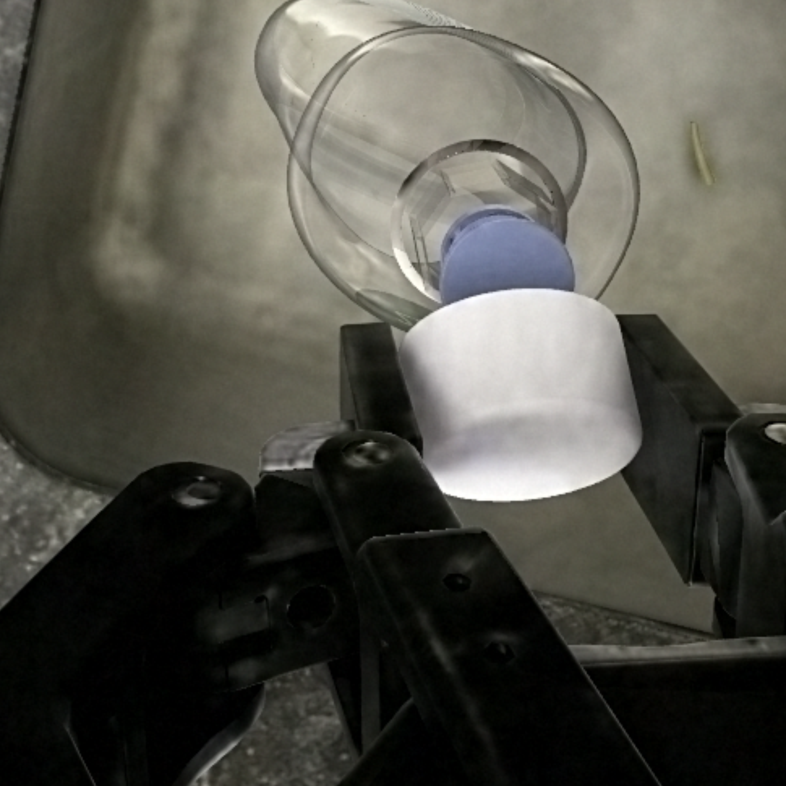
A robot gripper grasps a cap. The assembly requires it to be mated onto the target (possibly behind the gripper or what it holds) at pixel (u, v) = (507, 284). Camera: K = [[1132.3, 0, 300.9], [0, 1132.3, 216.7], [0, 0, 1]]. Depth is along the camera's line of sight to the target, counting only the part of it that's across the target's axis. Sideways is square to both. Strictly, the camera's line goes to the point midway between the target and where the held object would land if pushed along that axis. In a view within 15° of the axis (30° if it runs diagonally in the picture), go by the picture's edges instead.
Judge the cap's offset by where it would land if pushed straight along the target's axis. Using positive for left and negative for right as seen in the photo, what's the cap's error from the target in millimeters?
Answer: +3.8 mm

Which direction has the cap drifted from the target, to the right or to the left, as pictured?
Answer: It has drifted to the left.

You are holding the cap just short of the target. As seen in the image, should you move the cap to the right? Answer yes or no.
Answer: Yes

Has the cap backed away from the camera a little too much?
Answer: Yes

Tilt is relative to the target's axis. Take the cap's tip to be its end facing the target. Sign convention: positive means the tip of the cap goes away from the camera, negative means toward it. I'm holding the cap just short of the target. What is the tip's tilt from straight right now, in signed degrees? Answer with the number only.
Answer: -38.1

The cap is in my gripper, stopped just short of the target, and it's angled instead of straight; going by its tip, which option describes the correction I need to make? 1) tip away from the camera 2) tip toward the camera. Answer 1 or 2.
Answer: 1
